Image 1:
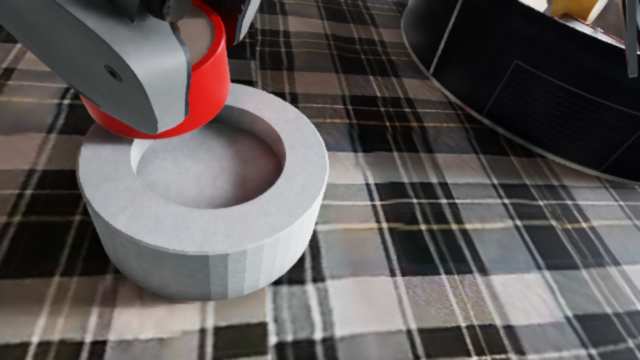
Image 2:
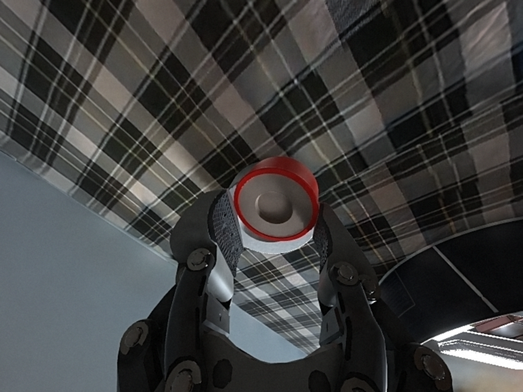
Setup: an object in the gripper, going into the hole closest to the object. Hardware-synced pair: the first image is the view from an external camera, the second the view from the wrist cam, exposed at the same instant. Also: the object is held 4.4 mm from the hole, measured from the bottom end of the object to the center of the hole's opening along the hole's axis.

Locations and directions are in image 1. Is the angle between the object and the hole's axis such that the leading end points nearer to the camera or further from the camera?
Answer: further
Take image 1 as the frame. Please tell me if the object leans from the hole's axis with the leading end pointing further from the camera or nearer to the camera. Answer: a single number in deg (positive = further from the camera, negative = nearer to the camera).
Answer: 6
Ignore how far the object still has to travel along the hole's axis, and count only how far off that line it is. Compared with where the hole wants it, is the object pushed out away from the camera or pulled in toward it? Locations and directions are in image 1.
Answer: Pushed out
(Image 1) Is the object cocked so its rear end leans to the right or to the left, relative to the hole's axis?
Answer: left
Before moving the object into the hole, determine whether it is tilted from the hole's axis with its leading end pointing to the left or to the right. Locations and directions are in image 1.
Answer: right
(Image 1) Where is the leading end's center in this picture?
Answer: (161, 89)
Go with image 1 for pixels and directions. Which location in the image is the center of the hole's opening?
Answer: (212, 149)
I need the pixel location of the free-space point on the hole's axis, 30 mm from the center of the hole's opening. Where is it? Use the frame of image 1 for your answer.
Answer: (209, 78)
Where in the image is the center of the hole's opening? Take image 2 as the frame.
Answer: (267, 220)
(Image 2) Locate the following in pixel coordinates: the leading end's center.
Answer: (280, 190)
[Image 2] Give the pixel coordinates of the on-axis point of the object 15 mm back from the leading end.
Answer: (276, 201)
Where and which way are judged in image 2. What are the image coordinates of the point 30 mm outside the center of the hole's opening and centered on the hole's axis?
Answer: (263, 247)
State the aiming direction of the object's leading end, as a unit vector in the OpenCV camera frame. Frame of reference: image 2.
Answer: [0.28, -0.48, 0.83]
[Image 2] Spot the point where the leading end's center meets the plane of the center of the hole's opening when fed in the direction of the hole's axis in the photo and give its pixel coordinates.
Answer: (280, 187)
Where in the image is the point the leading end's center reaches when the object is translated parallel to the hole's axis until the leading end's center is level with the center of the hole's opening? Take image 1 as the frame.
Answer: (162, 99)
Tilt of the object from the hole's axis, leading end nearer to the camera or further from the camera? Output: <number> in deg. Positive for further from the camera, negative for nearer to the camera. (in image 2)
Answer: 0
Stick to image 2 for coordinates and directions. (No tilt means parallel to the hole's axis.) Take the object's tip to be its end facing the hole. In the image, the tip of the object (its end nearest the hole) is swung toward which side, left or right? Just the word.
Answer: right
